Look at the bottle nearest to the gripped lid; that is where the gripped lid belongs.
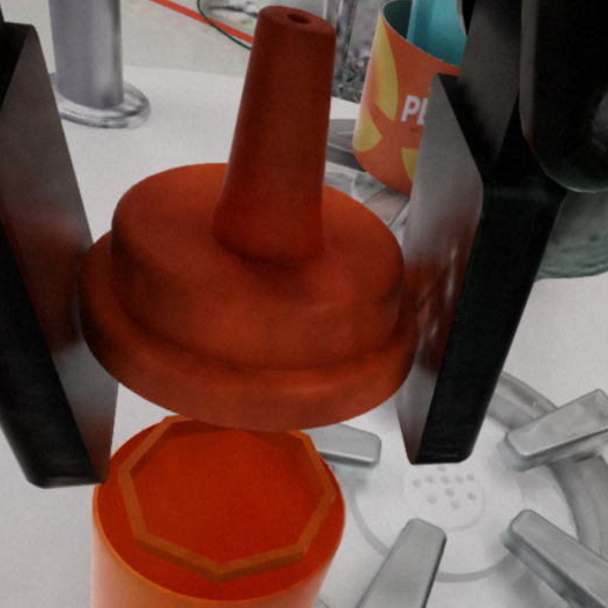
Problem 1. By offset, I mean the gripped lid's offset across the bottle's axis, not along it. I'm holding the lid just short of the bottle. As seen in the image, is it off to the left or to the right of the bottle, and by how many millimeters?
To the right, 0.7 mm
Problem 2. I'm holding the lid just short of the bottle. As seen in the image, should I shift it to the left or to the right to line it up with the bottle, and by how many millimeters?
To the left, 0.7 mm
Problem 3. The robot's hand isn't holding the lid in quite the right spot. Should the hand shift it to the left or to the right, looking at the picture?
It should shift it to the left.
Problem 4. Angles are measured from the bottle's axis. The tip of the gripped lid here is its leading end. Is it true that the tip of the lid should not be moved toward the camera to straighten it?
Yes
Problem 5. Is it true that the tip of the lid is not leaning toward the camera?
No
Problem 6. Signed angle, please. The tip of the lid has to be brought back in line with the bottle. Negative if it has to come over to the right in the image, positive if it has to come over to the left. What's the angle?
4°
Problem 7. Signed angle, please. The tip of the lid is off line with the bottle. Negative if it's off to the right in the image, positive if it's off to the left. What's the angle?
-4°
